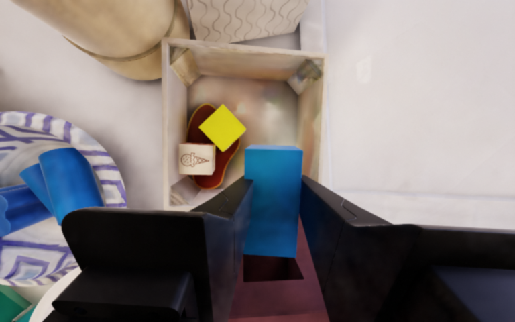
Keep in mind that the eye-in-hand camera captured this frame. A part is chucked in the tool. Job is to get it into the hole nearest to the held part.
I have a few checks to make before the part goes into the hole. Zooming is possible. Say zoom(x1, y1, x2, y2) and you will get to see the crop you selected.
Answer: zoom(160, 60, 420, 320)
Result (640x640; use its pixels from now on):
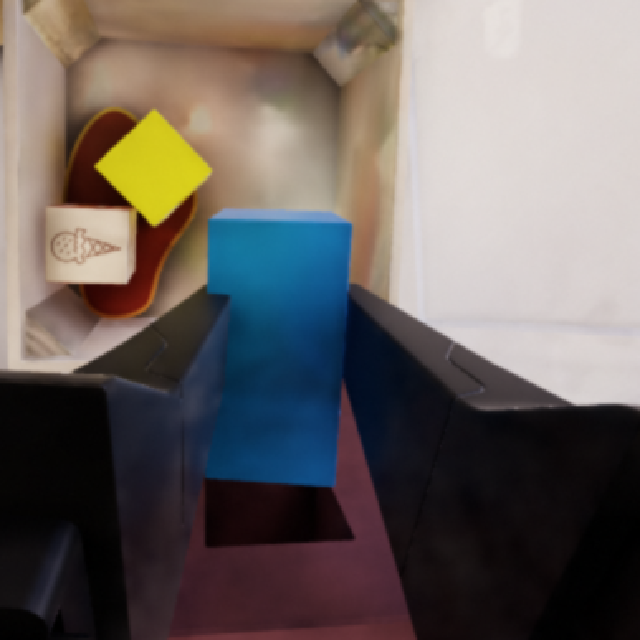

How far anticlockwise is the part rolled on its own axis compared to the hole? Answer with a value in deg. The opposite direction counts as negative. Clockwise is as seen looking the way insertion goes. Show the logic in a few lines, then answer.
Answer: Across its leading end, its midline runs from (212, 441) to (327, 448)
Matched to the hole, that would run from (212, 446) to (325, 443)
So it's rolled about 9° clockwise
=> -9

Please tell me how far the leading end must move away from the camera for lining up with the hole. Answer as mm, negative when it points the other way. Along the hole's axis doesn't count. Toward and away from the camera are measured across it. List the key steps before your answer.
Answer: Leading end at (269, 444), hole at (270, 494)
Gap along the axis ≈ 14.5 mm
Pushed straight in, it lands at (268, 498)
Its miss has a component of 4.0 px nearer to the camera
Scale that way ≈ 2.49 px/mm
Offset = 4.0 / 2.49 = 1.6 mm
=> 1.6

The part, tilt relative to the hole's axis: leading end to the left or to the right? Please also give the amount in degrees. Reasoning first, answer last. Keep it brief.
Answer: Leading end at (269, 444)
50 mm back along its center line: (276, 251)
If it were straight, that would be at (273, 249)
The difference has a component of 3.1 px to the right
At about 4.18 px/mm, that's 3.1 / 4.18 = 0.7 mm
Its tail end leans asin(0.7 / 50) = 1° that way, so its leading end points to the left
=> 1° left

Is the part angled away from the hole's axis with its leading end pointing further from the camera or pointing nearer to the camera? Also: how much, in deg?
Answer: 4° further

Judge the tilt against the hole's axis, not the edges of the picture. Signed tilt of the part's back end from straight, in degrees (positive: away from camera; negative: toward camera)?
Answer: -4°

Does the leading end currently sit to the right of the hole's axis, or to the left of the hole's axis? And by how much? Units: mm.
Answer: 0.4 mm left

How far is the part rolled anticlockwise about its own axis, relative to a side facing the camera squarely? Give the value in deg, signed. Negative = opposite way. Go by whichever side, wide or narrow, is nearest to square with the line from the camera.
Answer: 1

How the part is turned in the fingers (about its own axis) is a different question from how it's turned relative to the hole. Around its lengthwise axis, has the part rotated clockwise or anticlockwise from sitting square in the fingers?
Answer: clockwise

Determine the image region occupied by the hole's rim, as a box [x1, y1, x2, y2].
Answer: [204, 456, 355, 547]

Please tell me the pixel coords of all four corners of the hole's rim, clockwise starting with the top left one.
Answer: (204, 460), (317, 456), (355, 540), (205, 547)

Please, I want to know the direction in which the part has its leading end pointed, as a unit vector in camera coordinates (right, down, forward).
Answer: [-0.02, 0.99, 0.17]

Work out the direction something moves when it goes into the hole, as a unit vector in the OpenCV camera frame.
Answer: [-0.01, 1.00, 0.09]

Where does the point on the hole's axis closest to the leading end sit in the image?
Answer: (271, 441)
